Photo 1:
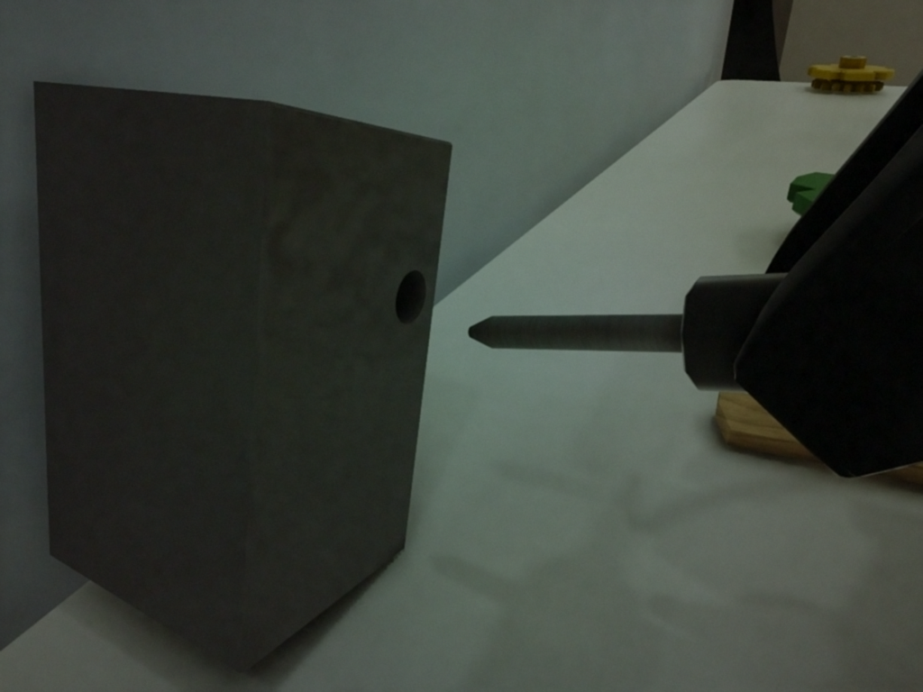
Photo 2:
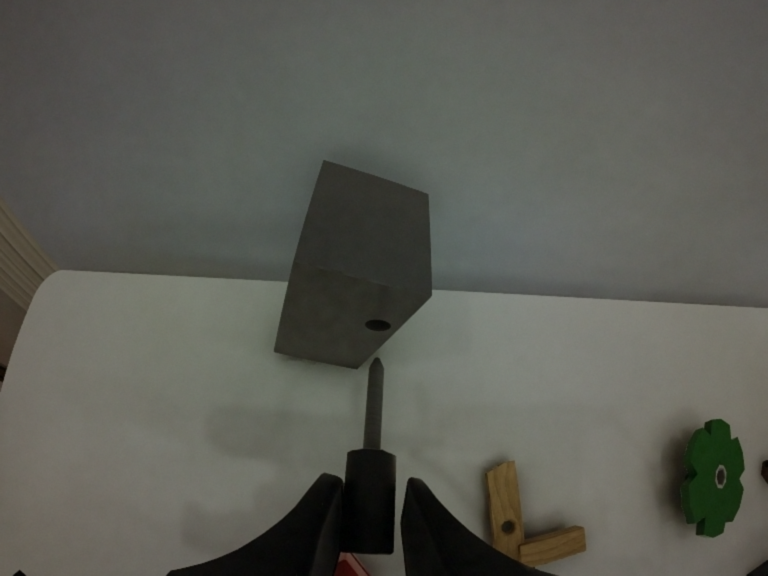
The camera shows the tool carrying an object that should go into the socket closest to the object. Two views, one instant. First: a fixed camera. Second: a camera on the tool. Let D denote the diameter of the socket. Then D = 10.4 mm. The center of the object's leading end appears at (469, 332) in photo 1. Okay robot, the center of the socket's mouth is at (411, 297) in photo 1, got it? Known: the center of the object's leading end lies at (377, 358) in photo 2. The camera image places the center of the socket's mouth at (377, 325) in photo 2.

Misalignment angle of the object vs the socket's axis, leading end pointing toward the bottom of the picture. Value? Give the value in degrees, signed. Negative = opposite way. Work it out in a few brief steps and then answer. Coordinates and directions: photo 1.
Leading end at (469, 332)
30 mm back along its center line: (628, 333)
If it were straight, that would be at (628, 371)
The difference has a component of 37.3 px toward the top of the picture
At about 6.14 px/mm, that's 37.3 / 6.14 = 6.1 mm
Its tail end leans asin(6.1 / 30) = 12° that way, so its leading end points toward the bottom of the picture
Answer: 12
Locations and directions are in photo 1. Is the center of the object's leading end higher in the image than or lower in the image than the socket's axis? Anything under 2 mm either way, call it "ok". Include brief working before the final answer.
Leading end at (469, 332), socket at (411, 297)
Gap along the axis ≈ 12.2 mm
Pushed straight in, it lands at (414, 318)
Its miss has a component of 19.4 px toward the bottom of the picture
Scale that way ≈ 5.23 px/mm
Offset = 19.4 / 5.23 = 3.7 mm
Answer: Lower
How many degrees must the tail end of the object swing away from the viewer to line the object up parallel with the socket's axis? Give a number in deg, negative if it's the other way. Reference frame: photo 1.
7
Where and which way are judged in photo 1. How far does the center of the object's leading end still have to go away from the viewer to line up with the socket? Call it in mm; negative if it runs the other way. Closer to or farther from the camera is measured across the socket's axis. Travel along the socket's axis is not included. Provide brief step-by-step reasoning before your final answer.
Photo 1: leading end at (469, 332), socket at (411, 297)
Photo 2: leading end at (377, 358), socket at (377, 325)
Let g be the gap along the axis, d the offset away from photo 1's camera, and s the offset downward in photo 1
s ≈ 3.7 mm
In photo 1 it looks 12.0 mm out along the axis: 0.85 g + 0.52 d - 0.01 s = 12.0
In photo 2 it looks 0.7 mm across the axis (right is positive): 0.85 d - 0.52 s = 0.7
Solving: g = 12.3 mm, d = 3.1 mm
Answer: -3.1
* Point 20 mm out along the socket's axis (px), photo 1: (506, 319)
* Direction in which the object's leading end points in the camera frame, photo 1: [-0.84, -0.02, 0.54]
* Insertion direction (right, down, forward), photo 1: [-0.87, -0.23, 0.44]
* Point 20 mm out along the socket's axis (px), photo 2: (374, 373)
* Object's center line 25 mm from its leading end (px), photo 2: (373, 415)
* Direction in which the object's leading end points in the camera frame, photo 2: [0.04, -0.69, 0.72]
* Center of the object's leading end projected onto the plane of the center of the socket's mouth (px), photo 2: (379, 330)
